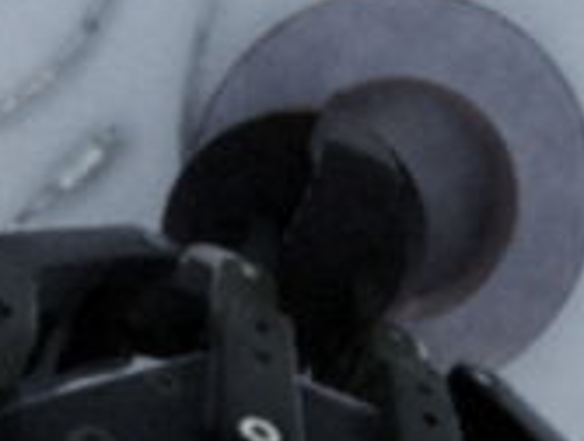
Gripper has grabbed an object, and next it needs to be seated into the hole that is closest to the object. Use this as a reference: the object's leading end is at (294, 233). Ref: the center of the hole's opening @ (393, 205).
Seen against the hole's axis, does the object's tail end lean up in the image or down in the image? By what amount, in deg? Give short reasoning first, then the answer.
Leading end at (294, 233)
50 mm back along its center line: (295, 297)
If it were straight, that would be at (293, 256)
The difference has a component of 41.3 px down in the image
At about 4.17 px/mm, that's 41.3 / 4.17 = 9.9 mm
Its tail end leans asin(9.9 / 50) = 11° that way, so its leading end points up in the image
Final answer: Down, 11 degrees

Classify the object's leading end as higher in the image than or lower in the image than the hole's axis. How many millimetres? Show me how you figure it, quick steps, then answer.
Leading end at (294, 233), hole at (393, 205)
Gap along the axis ≈ 7.5 mm
Pushed straight in, it lands at (294, 230)
Its miss has a component of 24.4 px down in the image
Scale that way ≈ 3.22 px/mm
Offset = 24.4 / 3.22 = 7.6 mm
Final answer: Lower, 7.6 mm

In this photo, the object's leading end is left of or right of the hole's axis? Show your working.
Leading end at (294, 233), hole at (393, 205)
Gap along the axis ≈ 7.5 mm
Pushed straight in, it lands at (294, 230)
Its miss has a component of 98.3 px left
Scale that way ≈ 3.21 px/mm
Offset = 98.3 / 3.21 = 30.6 mm
Final answer: Left
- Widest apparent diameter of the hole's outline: 254 px
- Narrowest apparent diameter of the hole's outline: 244 px
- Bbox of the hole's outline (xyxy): [268, 77, 517, 325]
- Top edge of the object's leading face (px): (294, 102)
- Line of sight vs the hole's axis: 9 degrees
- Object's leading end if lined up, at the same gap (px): (396, 207)
